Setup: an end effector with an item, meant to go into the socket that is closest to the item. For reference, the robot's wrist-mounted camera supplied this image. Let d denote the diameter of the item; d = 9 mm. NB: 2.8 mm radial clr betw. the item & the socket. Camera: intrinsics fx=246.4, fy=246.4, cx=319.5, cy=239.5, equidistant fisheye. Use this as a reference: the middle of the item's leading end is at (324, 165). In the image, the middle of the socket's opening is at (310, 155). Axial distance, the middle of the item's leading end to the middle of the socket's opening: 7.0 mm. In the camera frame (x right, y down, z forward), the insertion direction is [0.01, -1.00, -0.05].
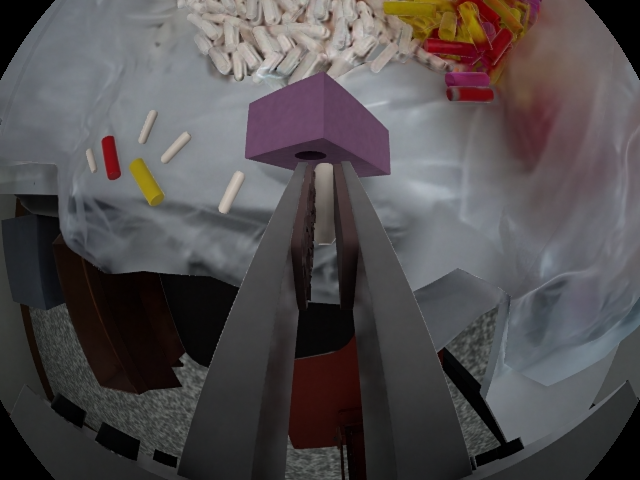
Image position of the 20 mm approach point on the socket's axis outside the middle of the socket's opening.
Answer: (310, 198)

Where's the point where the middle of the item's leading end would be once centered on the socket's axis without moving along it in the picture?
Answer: (310, 170)

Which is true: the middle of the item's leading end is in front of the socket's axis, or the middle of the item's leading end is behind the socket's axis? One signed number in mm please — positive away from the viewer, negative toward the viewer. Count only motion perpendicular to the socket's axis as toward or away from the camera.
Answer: -9.8

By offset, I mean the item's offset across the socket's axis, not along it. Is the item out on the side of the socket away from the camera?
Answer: No

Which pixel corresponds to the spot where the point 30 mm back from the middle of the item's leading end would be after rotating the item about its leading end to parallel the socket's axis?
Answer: (324, 238)

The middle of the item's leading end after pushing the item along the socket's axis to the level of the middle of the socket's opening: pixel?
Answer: (324, 149)

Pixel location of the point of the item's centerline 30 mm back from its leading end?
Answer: (324, 237)

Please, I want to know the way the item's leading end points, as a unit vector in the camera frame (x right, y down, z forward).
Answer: [0.01, -0.99, 0.15]

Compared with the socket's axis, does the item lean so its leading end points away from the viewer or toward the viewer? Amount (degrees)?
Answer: away, 12°

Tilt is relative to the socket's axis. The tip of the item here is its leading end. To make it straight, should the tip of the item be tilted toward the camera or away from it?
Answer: The tip should be tilted 12° toward the camera.

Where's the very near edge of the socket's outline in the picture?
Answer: (310, 150)

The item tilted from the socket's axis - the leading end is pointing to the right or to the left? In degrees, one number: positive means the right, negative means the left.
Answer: 0

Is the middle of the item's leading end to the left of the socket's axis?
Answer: no

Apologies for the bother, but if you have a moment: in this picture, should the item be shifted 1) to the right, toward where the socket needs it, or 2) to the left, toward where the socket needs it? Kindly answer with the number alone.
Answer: 2

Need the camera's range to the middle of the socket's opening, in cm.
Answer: 11.4 cm

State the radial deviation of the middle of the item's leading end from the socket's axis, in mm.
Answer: 11.6 mm
